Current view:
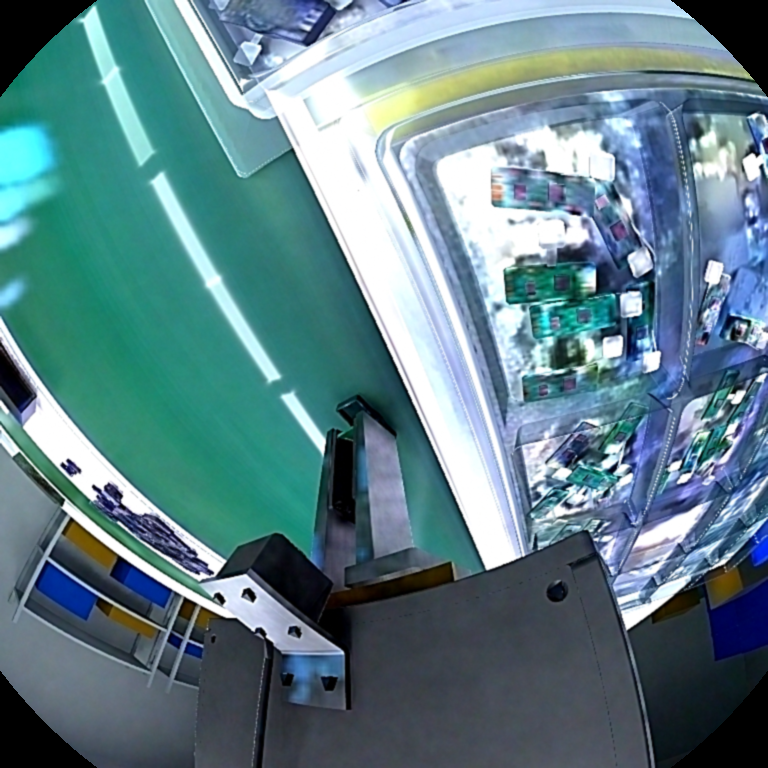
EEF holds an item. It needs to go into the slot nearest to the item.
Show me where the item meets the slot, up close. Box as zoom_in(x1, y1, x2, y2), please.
zoom_in(300, 380, 410, 490)
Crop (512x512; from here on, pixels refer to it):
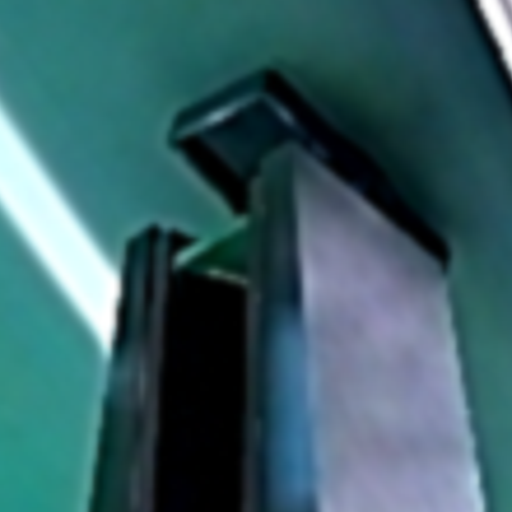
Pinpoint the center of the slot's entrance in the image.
[309, 210]
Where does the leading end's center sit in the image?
[294, 262]
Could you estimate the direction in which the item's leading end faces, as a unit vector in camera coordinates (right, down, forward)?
[-0.28, -0.81, 0.52]
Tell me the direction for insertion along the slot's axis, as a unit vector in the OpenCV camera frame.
[0.16, -0.62, 0.77]
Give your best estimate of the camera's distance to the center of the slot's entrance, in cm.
17.1 cm
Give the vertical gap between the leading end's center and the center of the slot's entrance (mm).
8 mm
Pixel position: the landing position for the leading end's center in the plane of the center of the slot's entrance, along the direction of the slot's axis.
[309, 208]
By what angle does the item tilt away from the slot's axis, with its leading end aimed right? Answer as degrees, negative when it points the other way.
-28
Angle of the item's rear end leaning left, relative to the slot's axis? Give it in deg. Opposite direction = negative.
-28
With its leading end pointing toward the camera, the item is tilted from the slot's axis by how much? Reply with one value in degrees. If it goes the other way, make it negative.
13
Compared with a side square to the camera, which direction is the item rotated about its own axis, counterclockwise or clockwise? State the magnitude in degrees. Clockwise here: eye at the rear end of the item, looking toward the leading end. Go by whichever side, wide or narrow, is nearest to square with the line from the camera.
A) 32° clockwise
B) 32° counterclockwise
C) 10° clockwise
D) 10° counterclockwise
B
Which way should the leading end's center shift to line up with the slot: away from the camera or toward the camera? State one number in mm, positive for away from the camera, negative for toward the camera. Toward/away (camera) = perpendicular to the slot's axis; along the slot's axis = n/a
0
